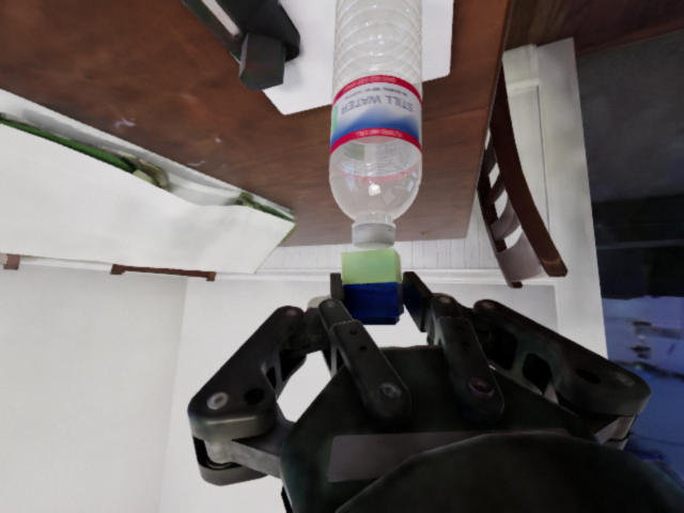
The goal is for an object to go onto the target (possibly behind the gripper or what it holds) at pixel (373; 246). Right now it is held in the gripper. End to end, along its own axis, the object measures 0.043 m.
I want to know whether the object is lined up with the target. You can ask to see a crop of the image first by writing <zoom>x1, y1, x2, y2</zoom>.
<zoom>290, 220, 420, 350</zoom>
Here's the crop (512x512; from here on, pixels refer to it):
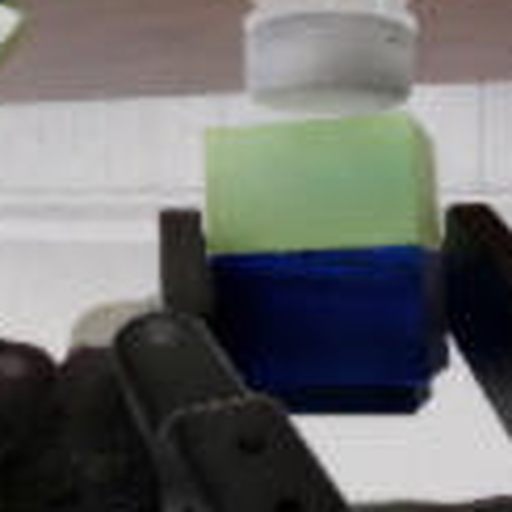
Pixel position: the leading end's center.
(325, 134)
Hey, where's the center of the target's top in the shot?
(328, 102)
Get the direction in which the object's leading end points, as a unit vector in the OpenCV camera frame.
[-0.04, -0.99, 0.15]
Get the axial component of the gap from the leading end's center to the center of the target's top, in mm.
6.2 mm
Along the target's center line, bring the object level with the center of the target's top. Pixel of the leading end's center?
(325, 97)
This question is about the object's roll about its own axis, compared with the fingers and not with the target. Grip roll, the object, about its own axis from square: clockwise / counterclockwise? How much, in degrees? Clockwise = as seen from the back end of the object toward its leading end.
counterclockwise, 22°
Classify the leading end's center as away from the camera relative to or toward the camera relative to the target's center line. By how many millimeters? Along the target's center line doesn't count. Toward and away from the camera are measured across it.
Can't tell exactly from this view: probably between 16.0 mm toward and 0.0 mm. A closer look or another angle would help.
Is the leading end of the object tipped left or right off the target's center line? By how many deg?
left, 4°
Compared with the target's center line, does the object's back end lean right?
yes
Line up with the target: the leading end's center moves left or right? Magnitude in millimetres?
right, 0.4 mm
